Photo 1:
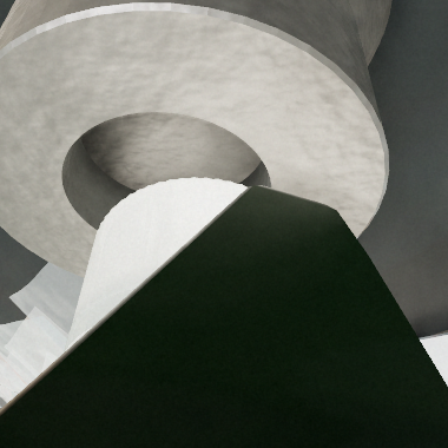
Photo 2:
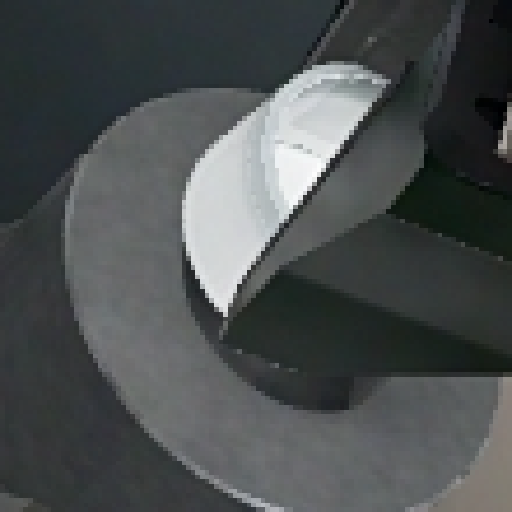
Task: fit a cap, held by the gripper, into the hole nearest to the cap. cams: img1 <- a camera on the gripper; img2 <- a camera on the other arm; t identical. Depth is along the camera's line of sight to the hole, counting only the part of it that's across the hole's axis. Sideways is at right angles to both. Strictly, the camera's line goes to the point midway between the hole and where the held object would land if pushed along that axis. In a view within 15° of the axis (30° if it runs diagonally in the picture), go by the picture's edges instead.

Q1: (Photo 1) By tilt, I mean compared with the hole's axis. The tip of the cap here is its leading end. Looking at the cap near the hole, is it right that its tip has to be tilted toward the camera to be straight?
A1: Yes

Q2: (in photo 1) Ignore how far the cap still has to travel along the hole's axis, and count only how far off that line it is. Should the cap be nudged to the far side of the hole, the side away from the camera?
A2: No

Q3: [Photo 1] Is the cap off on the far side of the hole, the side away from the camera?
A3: Yes

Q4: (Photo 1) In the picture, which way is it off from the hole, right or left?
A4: right

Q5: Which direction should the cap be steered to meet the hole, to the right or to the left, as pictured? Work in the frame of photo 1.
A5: It should be steered to the left.

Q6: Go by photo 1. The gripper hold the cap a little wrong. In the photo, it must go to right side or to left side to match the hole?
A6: Left side
